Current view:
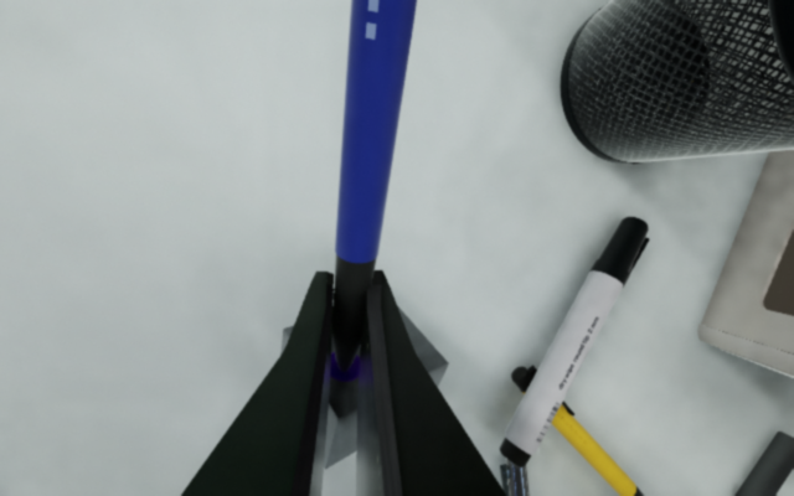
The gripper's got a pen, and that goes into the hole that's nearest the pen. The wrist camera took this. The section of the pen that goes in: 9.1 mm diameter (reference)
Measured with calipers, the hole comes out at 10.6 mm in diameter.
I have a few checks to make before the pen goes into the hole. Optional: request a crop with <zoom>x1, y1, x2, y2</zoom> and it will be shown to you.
<zoom>280, 290, 410, 420</zoom>
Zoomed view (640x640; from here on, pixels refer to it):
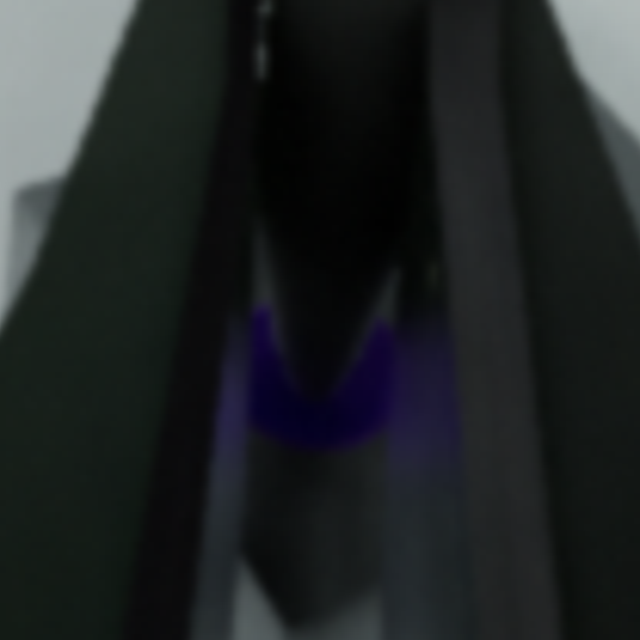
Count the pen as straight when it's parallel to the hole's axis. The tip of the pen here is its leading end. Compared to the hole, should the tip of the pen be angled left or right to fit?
Left.
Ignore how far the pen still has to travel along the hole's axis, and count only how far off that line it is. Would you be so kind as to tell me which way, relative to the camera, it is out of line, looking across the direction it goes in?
Toward the camera
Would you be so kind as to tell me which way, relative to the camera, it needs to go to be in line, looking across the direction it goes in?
Away from the camera
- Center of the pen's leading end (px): x=315, y=384
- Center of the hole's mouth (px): x=316, y=369
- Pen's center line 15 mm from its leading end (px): x=334, y=210
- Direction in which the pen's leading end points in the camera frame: [-0.15, 0.82, 0.55]
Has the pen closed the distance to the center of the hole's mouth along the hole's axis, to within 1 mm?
Yes
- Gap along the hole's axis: 0.7 mm
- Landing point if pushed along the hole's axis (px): x=313, y=391
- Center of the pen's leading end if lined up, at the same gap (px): x=317, y=362
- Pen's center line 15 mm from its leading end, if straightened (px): x=356, y=215
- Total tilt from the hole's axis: 5°
